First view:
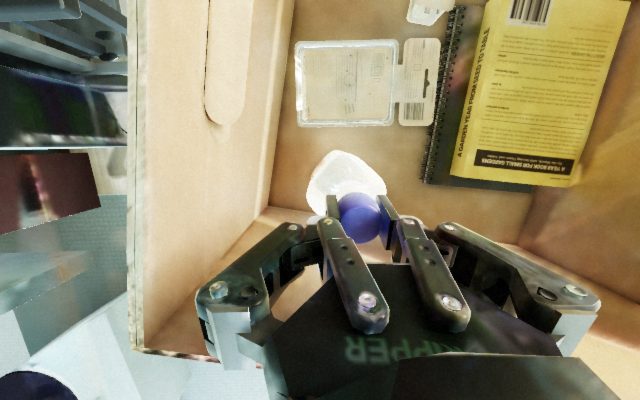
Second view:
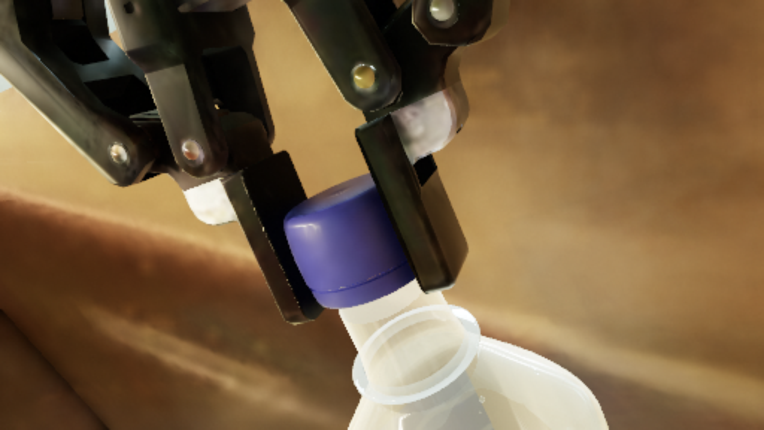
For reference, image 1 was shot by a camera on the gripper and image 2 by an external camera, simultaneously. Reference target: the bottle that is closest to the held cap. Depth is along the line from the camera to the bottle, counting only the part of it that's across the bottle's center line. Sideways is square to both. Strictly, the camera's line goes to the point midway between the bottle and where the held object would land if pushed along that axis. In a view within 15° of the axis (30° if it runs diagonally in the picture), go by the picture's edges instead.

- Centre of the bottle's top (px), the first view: x=353, y=207
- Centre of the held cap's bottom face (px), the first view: x=355, y=210
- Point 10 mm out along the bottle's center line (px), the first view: x=355, y=211
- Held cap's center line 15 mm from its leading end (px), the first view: x=358, y=220
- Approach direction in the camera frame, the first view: [0.00, -0.22, 0.97]
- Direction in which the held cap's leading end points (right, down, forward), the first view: [-0.01, -0.38, 0.92]
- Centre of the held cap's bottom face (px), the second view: x=376, y=277
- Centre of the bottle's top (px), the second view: x=383, y=290
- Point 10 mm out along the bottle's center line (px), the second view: x=365, y=255
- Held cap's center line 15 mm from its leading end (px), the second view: x=351, y=219
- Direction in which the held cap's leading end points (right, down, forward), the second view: [0.38, 0.90, 0.22]
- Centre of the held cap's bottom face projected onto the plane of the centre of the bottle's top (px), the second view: x=381, y=287
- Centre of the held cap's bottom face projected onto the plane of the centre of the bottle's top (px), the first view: x=354, y=209
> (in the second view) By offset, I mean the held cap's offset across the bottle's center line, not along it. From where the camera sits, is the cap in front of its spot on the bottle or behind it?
behind
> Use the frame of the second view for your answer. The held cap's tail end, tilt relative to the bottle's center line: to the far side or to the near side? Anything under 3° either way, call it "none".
Far side
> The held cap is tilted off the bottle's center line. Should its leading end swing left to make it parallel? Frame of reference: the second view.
No
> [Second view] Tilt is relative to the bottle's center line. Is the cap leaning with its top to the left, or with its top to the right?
Top to the right
